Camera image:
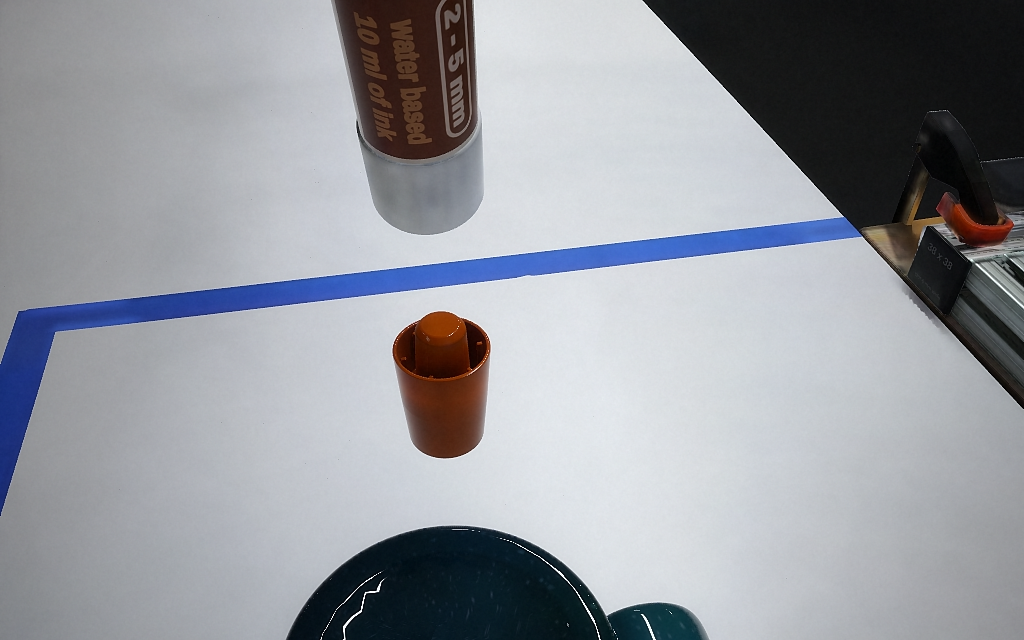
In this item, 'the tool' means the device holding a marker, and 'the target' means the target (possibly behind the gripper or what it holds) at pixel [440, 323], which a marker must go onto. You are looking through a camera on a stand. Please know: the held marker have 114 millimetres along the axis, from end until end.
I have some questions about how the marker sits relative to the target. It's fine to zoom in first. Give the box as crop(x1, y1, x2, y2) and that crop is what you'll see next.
crop(180, 10, 610, 440)
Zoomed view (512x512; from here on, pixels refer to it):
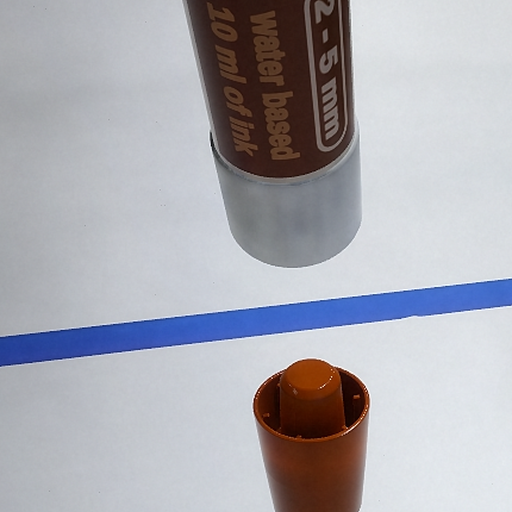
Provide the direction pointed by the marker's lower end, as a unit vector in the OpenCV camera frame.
[0.00, 0.51, 0.86]
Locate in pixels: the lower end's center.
(295, 215)
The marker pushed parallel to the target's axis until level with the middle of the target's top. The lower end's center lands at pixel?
(305, 366)
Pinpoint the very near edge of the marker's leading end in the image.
(299, 269)
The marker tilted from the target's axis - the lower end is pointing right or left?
Right
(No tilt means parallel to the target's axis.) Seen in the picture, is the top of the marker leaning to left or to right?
left
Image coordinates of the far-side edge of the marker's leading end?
(291, 164)
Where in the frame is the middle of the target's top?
(309, 373)
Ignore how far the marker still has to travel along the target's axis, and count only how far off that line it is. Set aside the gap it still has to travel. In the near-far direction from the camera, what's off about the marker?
It's too far from the camera.
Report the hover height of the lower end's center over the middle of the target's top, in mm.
27 mm
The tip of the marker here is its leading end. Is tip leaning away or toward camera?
away
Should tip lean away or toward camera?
toward
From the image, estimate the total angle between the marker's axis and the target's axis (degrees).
19.0 degrees
